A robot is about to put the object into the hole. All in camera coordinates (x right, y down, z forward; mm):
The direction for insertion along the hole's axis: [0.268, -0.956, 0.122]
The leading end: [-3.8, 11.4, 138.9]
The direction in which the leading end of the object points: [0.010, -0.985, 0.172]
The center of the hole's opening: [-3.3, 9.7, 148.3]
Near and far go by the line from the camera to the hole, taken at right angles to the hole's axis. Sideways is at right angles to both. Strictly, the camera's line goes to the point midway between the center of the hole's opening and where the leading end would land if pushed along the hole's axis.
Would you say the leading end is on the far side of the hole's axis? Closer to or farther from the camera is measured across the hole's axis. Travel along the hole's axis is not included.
no
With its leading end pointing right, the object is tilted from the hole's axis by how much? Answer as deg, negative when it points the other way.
-14.9
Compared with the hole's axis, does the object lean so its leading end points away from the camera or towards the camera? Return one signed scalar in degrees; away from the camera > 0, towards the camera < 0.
3.3
